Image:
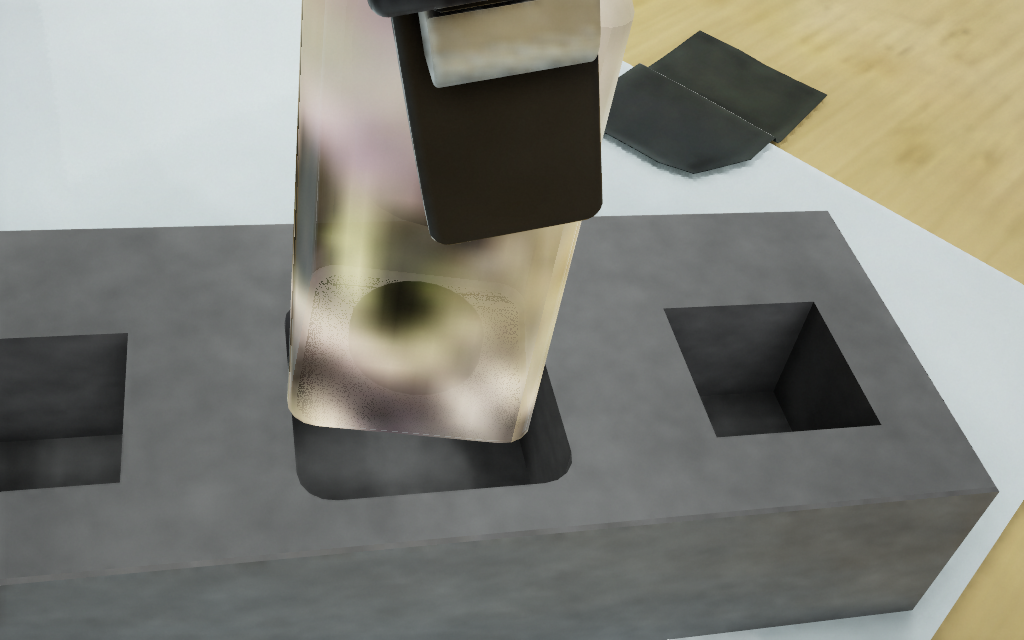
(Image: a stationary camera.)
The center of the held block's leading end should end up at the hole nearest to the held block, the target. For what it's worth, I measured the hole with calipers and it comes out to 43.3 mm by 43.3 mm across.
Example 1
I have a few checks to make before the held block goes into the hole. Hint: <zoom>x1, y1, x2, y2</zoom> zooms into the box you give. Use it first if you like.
<zoom>260, 150, 750, 640</zoom>
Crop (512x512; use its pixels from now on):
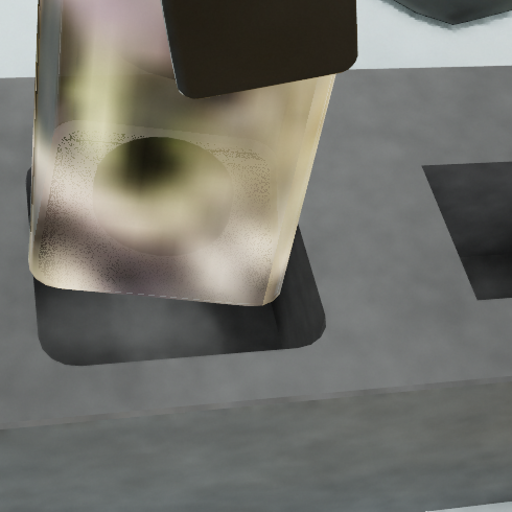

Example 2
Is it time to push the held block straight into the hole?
No. Swing the held block's upper end 2.0 degrees nearer to the camera, pivoting on its bottom. Twist it 10.8 degrees anticlockwise, as seen from its upper end. Shift the held block 2.2 mm to the right and 4.9 mm nearer to the camera. Then push it straight in.

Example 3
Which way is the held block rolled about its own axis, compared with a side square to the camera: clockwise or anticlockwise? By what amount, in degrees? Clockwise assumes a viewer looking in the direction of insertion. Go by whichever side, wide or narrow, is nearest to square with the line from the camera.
2.9 degrees anticlockwise

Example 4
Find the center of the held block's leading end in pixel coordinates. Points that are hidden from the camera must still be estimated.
(160, 211)

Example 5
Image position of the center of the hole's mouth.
(170, 245)

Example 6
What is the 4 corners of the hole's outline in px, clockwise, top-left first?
(23, 156), (275, 146), (334, 345), (40, 369)

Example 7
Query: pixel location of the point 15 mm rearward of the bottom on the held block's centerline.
(170, 141)

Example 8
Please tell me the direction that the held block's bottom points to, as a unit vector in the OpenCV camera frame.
[-0.16, 0.73, 0.67]

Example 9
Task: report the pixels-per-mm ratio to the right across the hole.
6.3

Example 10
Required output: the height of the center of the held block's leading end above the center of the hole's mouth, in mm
2.5

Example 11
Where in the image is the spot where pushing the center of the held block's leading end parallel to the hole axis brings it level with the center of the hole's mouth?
(159, 222)

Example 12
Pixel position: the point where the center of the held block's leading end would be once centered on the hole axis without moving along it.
(171, 235)
